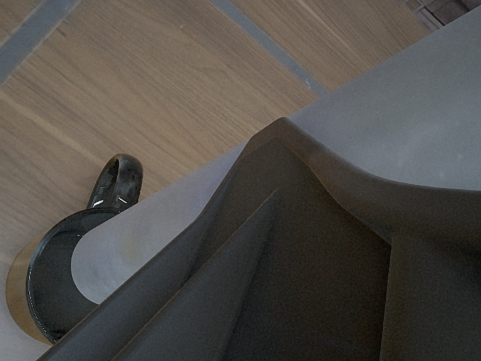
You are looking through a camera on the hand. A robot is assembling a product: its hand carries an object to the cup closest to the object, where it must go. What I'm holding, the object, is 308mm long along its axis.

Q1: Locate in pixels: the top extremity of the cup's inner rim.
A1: (99, 211)
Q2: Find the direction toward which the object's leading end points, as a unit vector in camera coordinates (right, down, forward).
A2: [-0.55, 0.25, 0.80]
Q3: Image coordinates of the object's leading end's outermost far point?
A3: (150, 258)
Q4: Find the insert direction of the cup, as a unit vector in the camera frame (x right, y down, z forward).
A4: [-0.54, 0.22, 0.81]
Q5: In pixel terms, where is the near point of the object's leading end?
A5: (70, 270)
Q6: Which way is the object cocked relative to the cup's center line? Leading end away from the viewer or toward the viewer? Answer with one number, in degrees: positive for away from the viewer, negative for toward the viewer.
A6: -1
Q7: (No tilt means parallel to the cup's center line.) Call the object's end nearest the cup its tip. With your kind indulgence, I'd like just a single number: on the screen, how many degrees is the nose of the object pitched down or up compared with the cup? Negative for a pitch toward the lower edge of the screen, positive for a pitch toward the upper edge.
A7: -2°
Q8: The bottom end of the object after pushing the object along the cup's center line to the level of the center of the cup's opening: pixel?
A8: (98, 267)
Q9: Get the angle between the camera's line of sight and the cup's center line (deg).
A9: 17
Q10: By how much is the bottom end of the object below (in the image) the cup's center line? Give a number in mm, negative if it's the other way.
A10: -8.3
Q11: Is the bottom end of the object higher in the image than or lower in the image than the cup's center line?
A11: Higher
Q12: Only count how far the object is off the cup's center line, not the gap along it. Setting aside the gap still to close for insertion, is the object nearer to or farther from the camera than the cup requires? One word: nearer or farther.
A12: nearer
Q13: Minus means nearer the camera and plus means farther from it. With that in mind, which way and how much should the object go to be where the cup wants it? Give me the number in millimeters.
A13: +4.5 mm
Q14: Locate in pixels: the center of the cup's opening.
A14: (107, 279)
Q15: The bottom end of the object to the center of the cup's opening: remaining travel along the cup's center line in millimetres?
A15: 27.3 mm
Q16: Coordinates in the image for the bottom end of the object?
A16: (112, 264)
